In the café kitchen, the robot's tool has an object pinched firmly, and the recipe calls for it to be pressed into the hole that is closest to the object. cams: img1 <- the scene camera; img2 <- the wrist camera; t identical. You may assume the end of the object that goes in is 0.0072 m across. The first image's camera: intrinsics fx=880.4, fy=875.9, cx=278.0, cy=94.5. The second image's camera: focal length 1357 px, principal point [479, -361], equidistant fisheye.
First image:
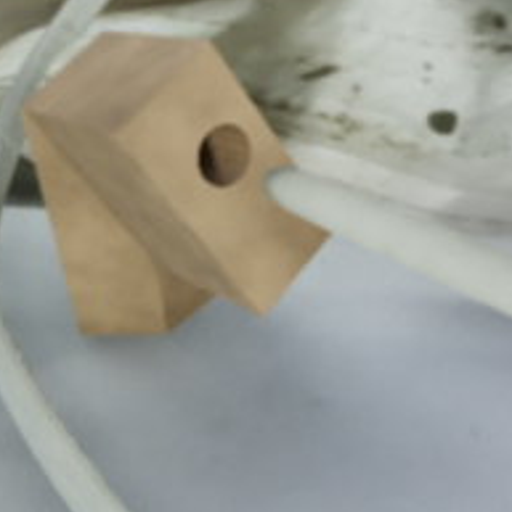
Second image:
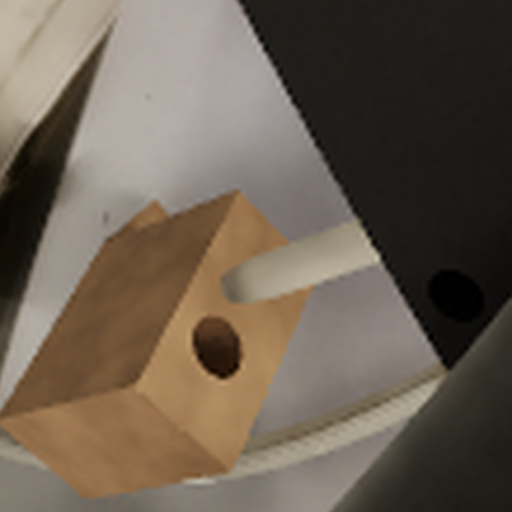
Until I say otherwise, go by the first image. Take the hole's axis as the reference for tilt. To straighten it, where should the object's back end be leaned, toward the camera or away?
It should be leaned toward the camera.
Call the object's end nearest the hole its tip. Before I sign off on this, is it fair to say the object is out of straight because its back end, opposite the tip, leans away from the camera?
Yes
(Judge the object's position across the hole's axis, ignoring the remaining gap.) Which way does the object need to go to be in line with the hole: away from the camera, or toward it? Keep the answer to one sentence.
It needs to go toward the camera.
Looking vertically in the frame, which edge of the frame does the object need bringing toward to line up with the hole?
The top edge
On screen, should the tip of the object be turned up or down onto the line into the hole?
down
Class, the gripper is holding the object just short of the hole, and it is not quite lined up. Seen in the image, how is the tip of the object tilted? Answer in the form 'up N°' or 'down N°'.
up 5°
